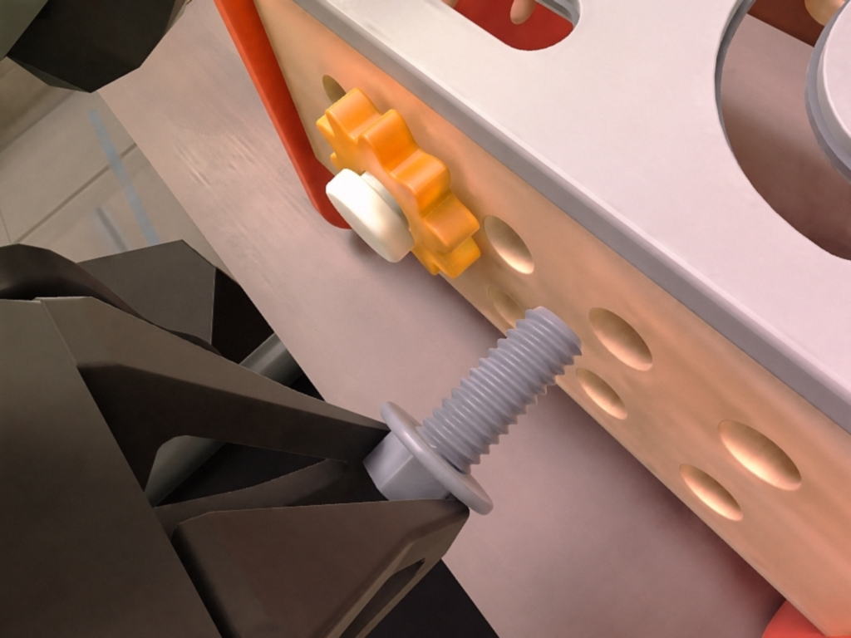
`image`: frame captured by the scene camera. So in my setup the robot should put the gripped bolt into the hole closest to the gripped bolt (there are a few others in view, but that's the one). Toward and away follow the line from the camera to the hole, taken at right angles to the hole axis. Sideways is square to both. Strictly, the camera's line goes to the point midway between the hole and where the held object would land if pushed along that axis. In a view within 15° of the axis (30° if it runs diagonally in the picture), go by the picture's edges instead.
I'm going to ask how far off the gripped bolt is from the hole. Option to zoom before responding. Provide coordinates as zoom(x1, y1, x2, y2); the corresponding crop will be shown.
zoom(310, 100, 750, 540)
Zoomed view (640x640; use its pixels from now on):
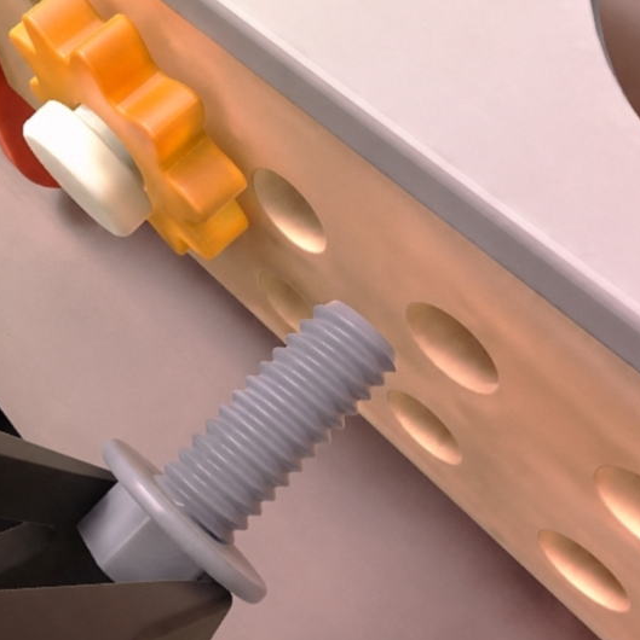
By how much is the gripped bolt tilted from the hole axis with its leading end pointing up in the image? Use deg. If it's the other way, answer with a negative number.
5
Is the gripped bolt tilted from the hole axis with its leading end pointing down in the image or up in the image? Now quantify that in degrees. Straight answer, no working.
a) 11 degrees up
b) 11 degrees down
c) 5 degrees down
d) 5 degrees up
d
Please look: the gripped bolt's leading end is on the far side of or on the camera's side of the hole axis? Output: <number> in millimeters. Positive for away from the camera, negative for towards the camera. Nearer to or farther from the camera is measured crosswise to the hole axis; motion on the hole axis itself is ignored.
2.4
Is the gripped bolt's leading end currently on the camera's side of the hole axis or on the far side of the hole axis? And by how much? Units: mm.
2.4 mm to the far side
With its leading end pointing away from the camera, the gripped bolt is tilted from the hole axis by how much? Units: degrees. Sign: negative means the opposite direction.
-11
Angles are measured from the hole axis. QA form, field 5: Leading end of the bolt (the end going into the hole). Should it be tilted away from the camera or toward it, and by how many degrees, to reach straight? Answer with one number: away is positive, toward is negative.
11°
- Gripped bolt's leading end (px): [366, 330]
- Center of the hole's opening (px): [450, 347]
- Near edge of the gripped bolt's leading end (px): [372, 323]
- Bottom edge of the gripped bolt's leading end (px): [402, 362]
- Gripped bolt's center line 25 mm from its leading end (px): [253, 448]
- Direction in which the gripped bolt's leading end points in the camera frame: [0.70, -0.72, 0.04]
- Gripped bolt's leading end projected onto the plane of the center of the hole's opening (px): [398, 302]
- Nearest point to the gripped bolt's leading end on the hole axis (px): [418, 376]
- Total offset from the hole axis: 10.5 mm
